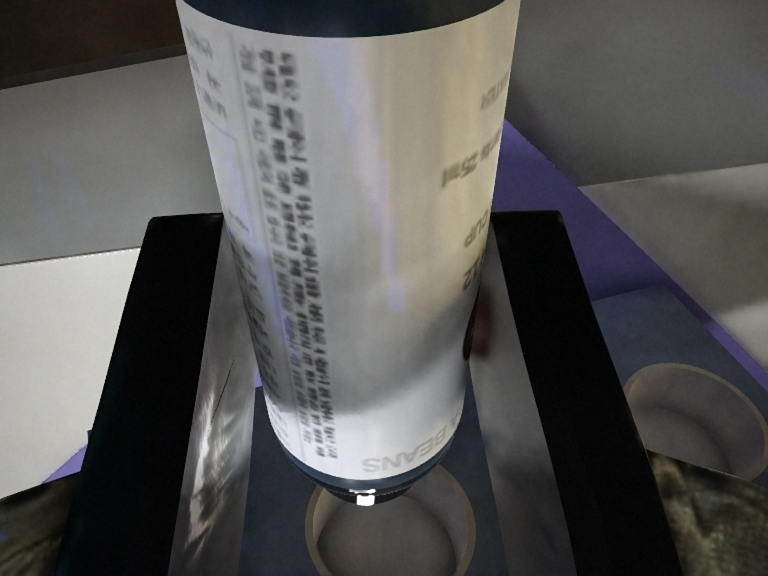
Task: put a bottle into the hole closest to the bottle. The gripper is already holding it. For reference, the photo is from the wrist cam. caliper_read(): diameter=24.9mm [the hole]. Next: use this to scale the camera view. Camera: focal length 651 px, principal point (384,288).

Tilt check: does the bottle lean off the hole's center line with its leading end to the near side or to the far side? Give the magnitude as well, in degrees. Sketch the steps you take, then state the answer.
If it were straight, the bottle would be seen about 32° from end-on
It's seen about 31° from end-on
Its tail end leans 32 - 31 = 1° to the near side, so its leading end points to the far side
Final answer: far side, 1°
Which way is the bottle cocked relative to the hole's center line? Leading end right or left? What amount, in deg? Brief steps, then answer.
Leading end at (368,450)
50 mm back along its center line: (356,134)
If it were straight, that would be at (393,130)
The difference has a component of 36.1 px left
At about 11.78 px/mm, that's 36.1 / 11.78 = 3.1 mm
Its tail end leans asin(3.1 / 50) = 4° that way, so its leading end points right
Final answer: right, 4°
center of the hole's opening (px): (390,522)
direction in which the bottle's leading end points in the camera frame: [0.00, 0.71, 0.71]
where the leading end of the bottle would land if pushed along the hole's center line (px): (362,520)
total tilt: 4°
